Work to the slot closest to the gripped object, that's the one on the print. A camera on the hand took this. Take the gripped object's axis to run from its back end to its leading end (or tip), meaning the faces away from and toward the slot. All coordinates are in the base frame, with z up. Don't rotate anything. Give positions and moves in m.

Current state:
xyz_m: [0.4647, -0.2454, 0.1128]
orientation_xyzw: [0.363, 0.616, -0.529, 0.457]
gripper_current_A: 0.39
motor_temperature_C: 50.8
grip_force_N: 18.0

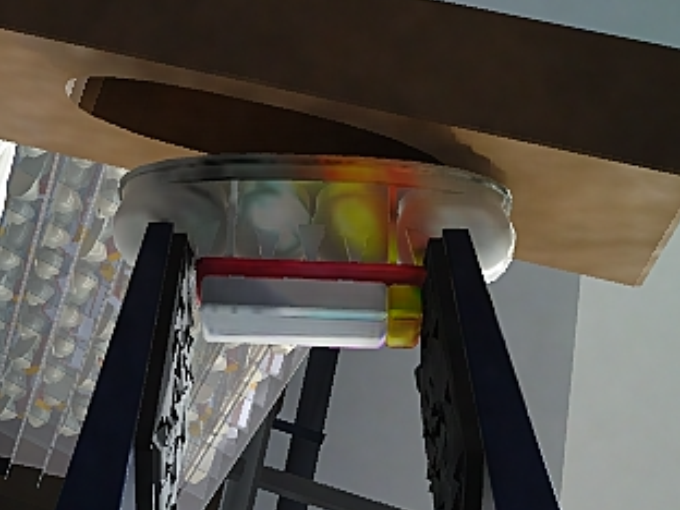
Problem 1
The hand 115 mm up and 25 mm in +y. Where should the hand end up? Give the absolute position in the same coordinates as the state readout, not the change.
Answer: [0.4647, -0.2204, 0.2278]
